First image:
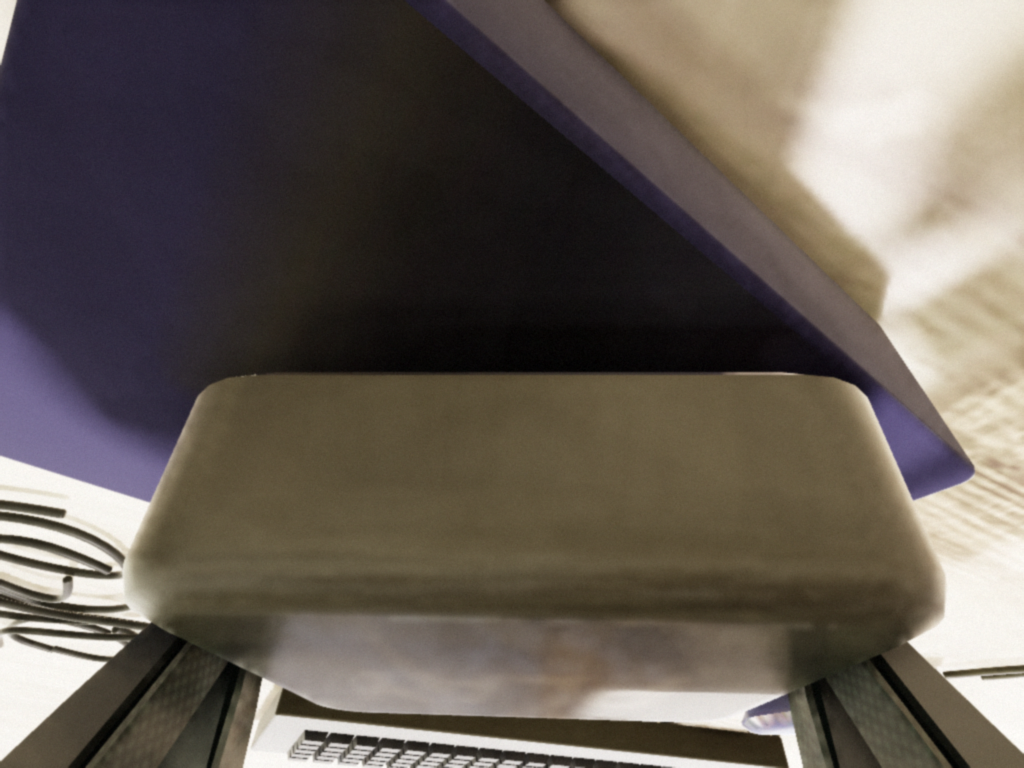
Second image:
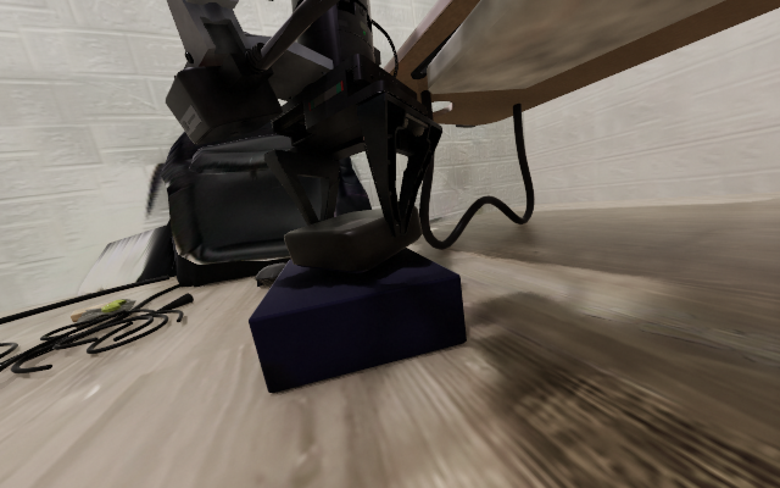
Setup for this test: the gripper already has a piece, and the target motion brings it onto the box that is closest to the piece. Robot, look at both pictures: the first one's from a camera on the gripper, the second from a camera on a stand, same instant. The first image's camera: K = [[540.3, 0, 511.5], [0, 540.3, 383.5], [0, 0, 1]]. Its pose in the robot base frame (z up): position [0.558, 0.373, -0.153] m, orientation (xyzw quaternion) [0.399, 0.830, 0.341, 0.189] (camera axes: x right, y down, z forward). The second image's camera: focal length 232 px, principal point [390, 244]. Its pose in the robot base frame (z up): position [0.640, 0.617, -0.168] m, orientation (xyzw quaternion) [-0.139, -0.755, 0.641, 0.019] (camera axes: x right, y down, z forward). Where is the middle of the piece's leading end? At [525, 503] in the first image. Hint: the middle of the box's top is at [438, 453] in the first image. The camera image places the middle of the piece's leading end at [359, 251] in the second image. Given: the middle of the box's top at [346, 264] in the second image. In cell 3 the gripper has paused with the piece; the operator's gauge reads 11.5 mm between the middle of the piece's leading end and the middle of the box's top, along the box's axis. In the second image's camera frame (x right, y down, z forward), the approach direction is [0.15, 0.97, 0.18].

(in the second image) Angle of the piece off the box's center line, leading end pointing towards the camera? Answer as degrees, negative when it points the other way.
-4.4
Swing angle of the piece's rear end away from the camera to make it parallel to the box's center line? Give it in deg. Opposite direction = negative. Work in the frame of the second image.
+4.4
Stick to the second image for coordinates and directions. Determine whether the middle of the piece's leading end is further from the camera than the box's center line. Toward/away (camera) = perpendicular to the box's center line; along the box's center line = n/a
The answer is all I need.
No
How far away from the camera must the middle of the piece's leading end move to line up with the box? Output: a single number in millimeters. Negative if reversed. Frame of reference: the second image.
+12.4
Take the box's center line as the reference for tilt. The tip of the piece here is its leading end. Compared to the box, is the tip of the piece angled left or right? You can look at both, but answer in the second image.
Right.
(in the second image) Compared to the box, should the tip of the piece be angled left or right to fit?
Left.
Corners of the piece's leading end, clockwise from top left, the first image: [197, 363], [865, 363], [704, 579], [355, 573]
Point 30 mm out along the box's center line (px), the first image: [412, 605]
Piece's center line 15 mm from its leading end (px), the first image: [524, 588]
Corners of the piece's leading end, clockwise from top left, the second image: [292, 267], [356, 238], [424, 236], [364, 276]
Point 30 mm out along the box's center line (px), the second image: [340, 231]
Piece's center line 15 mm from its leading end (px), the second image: [355, 234]
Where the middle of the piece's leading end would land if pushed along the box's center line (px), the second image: [361, 264]
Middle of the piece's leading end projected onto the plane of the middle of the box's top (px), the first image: [527, 451]
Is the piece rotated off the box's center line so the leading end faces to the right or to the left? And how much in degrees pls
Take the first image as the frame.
1.3° left
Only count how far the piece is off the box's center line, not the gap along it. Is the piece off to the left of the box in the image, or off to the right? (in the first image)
It's off to the right.
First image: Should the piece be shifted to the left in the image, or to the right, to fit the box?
It should be shifted to the left.
